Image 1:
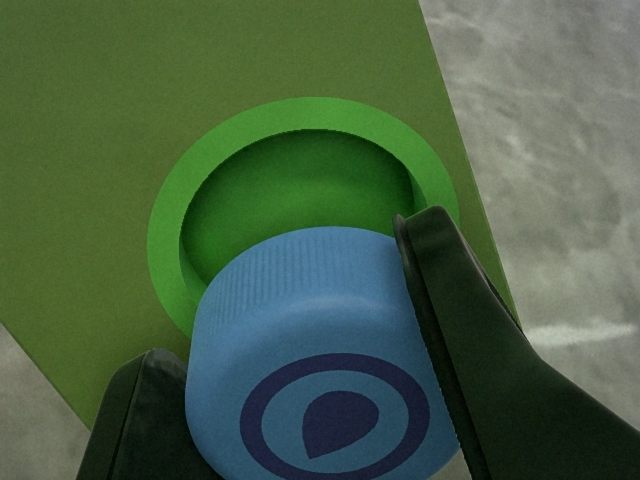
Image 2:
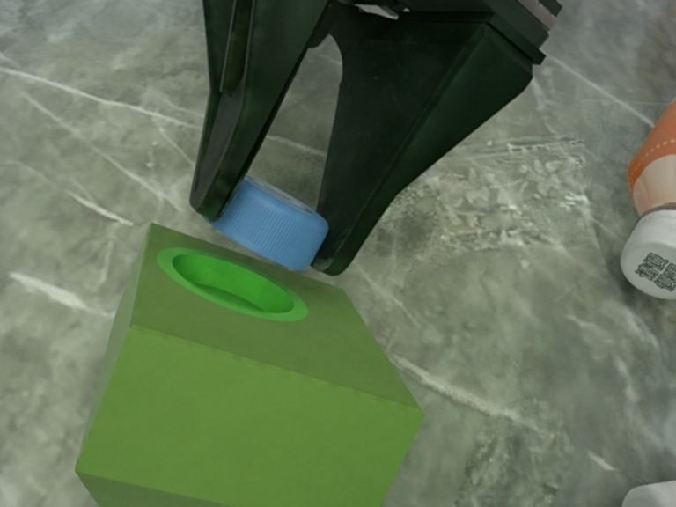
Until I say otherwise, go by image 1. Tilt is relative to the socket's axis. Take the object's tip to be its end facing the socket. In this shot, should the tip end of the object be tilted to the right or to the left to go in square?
It should be tilted to the left.

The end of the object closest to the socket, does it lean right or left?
It leans right.

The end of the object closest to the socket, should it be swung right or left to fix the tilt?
It should be swung left.

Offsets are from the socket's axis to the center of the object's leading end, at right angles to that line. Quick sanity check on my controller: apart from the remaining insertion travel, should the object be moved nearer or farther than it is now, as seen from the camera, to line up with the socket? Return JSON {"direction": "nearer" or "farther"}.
{"direction": "nearer"}

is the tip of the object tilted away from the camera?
no

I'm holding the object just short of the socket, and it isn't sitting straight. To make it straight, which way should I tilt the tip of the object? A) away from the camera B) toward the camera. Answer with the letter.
A

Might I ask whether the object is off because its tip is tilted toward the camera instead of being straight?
Yes
